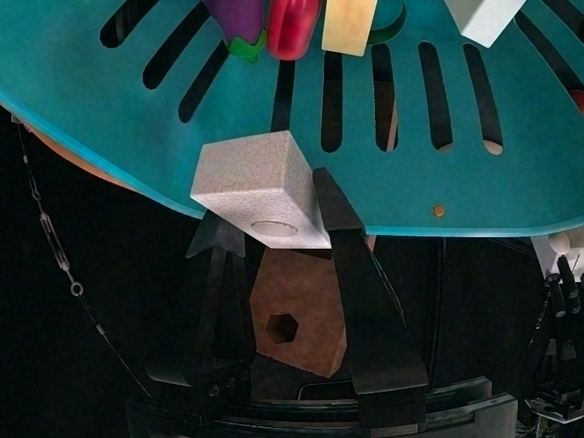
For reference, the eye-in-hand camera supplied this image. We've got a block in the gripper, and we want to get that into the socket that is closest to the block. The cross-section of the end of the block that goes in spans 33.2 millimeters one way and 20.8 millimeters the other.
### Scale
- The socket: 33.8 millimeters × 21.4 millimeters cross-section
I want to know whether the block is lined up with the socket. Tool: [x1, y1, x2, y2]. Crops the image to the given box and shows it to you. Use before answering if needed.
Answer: [190, 120, 400, 330]
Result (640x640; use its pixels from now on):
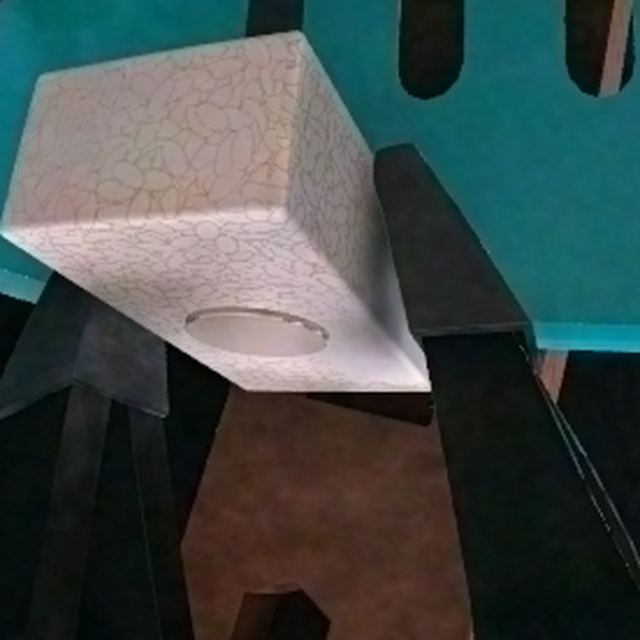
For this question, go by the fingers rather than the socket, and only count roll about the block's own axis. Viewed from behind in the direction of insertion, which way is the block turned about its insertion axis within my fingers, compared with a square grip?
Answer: Clockwise
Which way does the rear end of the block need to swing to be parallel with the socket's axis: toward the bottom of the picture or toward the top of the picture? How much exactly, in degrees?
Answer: 0°
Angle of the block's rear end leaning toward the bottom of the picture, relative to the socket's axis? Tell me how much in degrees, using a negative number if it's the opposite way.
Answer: 0
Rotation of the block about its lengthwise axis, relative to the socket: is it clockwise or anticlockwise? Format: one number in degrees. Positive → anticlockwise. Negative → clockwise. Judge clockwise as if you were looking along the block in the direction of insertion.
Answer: 12
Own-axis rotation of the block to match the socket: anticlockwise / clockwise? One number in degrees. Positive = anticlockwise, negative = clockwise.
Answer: -12
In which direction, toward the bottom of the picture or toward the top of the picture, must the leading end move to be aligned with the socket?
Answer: Up
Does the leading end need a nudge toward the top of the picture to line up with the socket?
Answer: Yes
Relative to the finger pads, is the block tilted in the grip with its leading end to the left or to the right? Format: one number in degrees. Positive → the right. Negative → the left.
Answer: 1
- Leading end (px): [341, 333]
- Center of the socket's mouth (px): [362, 356]
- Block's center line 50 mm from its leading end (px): [215, 206]
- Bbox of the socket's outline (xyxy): [270, 291, 458, 427]
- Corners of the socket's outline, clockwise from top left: [301, 291], [458, 321], [429, 427], [270, 389]
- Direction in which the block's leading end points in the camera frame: [0.33, 0.33, 0.88]
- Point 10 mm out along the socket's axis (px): [347, 341]
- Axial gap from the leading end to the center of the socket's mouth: 23.8 mm
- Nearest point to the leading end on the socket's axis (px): [323, 318]
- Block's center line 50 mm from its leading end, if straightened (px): [214, 208]
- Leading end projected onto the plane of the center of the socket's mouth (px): [378, 369]
